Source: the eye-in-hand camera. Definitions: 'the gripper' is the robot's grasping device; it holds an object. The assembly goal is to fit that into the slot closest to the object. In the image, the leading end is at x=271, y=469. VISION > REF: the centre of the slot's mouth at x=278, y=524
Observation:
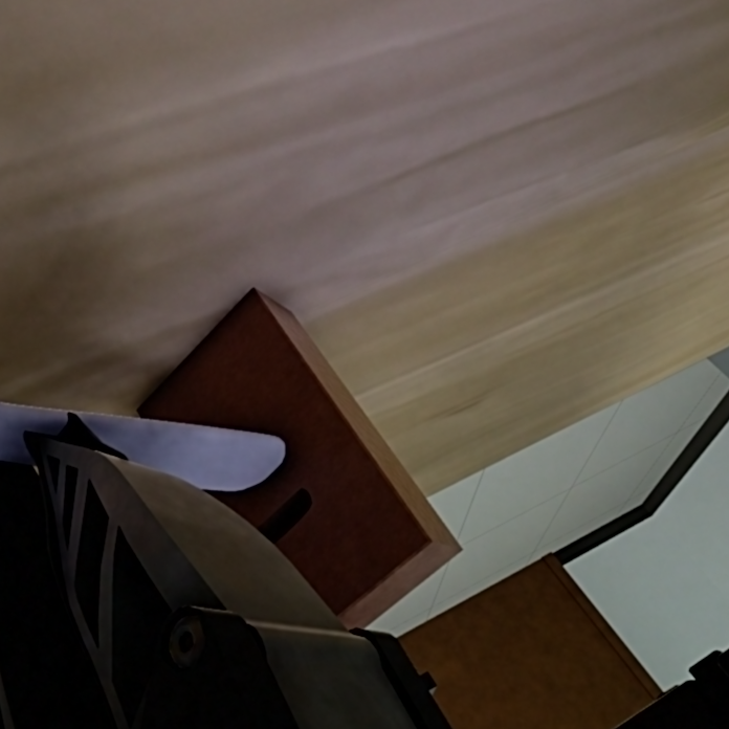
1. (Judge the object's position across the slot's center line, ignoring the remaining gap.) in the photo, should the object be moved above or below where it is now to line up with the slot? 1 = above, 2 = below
2
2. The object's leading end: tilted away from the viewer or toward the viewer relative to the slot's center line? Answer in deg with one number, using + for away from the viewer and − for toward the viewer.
4
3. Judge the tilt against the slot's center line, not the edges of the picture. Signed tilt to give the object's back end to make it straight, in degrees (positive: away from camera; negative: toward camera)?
+4°
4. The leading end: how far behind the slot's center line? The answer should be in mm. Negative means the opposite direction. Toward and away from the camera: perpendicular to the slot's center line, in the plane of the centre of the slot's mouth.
5
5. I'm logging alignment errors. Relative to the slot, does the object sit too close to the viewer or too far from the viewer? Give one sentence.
It sits too far from the viewer.
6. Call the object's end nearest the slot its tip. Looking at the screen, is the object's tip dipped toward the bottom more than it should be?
No
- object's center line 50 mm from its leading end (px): x=140, y=448
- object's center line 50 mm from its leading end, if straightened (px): x=132, y=425
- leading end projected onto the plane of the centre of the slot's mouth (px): x=276, y=470
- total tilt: 6 degrees
